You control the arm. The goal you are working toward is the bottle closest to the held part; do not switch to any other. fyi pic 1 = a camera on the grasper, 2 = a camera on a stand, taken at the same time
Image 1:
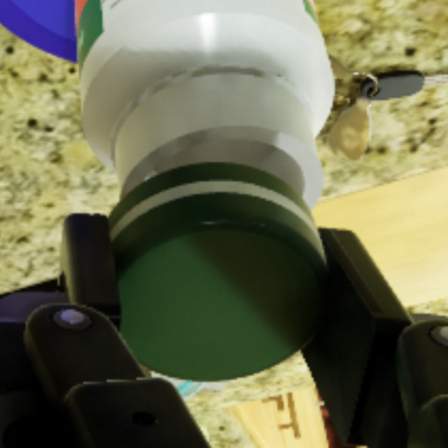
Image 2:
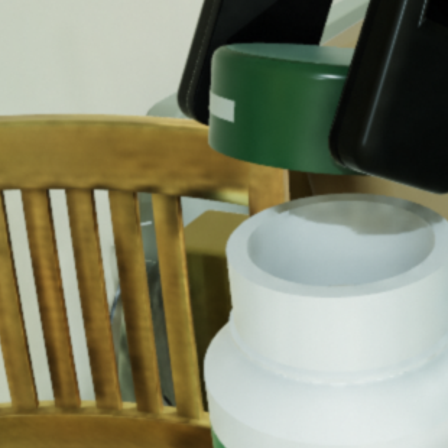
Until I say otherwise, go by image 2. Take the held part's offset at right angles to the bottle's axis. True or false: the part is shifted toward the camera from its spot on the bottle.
False

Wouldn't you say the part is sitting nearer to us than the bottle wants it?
No

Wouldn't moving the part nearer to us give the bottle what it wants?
Yes

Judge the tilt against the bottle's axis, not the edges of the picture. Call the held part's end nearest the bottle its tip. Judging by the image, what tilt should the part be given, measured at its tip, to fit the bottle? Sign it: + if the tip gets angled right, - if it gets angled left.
7.7°

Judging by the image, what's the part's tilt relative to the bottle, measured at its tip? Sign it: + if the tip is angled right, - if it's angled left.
-7.7°

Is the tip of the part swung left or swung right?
It's swung left.

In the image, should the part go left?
No

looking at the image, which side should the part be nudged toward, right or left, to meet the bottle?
right

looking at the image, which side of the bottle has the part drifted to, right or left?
left

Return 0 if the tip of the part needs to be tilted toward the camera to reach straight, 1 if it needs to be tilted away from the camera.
1

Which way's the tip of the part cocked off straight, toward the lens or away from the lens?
Toward
